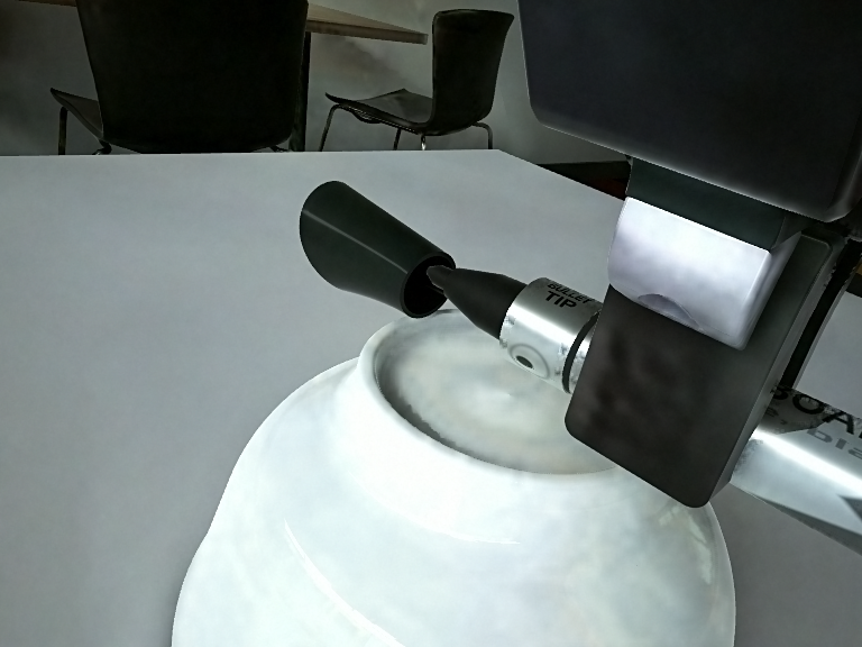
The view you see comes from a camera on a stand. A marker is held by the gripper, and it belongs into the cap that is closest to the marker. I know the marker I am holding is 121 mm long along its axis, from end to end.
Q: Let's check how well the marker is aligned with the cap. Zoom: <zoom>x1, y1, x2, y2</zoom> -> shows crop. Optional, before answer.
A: <zoom>330, 100, 590, 360</zoom>
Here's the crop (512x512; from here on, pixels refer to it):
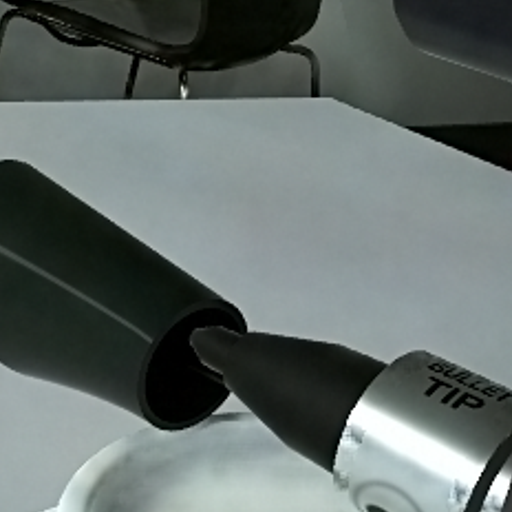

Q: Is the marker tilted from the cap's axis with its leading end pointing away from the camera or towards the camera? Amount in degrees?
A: 4° towards

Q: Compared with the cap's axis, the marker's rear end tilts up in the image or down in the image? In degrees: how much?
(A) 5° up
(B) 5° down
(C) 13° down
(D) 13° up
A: A

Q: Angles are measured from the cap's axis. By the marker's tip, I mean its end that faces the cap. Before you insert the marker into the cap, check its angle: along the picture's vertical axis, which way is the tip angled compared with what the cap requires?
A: Down

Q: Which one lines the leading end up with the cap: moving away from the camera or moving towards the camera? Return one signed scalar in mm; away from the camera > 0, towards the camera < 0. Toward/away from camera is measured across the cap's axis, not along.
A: +11.0

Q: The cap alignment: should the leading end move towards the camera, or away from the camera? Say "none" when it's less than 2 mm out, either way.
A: away
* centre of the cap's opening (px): (194, 366)
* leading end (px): (192, 335)
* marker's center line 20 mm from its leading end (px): (355, 416)
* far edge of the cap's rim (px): (227, 387)
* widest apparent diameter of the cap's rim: 126 px
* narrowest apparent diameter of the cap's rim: 81 px

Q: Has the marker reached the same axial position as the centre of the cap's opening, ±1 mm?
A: no
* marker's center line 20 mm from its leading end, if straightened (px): (338, 428)
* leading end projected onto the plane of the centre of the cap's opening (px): (148, 306)
